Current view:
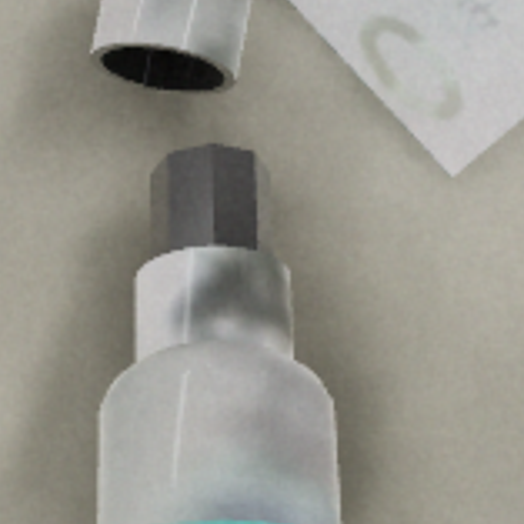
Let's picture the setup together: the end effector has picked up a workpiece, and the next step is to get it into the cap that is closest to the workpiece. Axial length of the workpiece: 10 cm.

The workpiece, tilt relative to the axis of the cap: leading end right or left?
Left
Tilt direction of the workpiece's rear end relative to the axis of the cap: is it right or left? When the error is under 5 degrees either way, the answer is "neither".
Right
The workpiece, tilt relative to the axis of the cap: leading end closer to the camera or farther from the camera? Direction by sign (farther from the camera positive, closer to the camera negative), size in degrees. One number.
15
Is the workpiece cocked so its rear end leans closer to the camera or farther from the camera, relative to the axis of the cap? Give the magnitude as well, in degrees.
15 degrees closer
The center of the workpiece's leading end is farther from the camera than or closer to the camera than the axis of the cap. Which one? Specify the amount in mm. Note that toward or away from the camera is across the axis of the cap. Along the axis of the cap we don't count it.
2.6 mm farther
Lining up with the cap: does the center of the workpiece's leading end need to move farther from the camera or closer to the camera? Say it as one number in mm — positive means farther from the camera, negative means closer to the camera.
-2.6
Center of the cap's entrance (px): (162, 70)
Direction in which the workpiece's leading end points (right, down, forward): [0.03, -0.92, 0.40]
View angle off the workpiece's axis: 61 degrees
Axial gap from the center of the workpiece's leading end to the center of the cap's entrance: 15.5 mm
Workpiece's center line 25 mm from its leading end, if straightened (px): (183, 316)
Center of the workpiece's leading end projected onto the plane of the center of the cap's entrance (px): (225, 85)
